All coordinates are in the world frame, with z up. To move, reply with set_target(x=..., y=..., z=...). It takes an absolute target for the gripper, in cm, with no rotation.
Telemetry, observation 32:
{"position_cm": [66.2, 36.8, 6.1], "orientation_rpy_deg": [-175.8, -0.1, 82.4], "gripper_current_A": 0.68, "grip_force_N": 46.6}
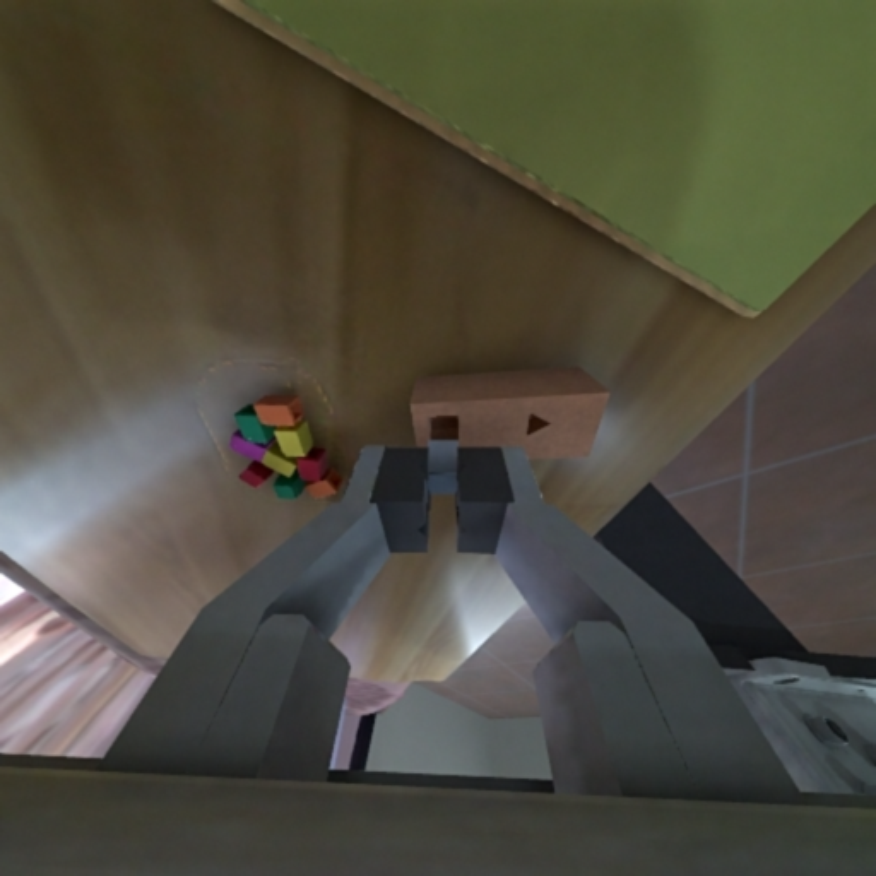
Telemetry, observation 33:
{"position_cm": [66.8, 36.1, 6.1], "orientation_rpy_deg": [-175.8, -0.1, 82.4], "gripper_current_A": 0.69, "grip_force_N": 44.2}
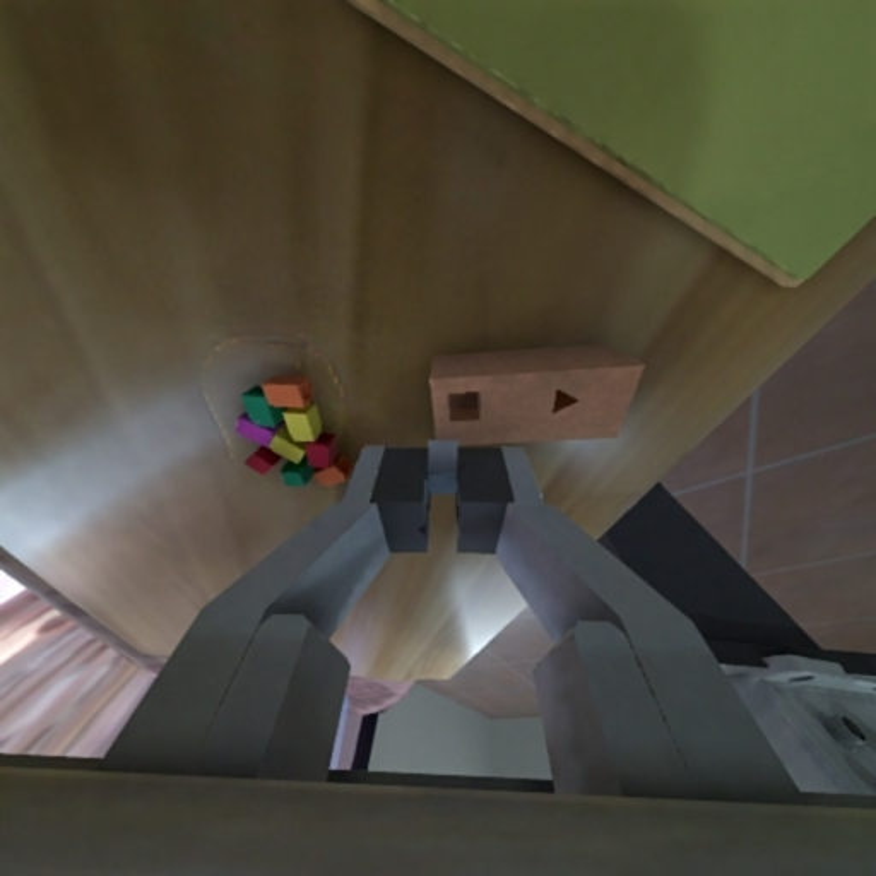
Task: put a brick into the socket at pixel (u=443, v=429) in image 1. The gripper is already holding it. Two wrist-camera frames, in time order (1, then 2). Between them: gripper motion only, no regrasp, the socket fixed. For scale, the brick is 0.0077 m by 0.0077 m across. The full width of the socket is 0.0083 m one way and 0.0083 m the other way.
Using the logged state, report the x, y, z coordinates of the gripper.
[66.8, 36.1, 6.1]
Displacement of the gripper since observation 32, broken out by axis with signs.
[0.6, -0.7, 0.0]
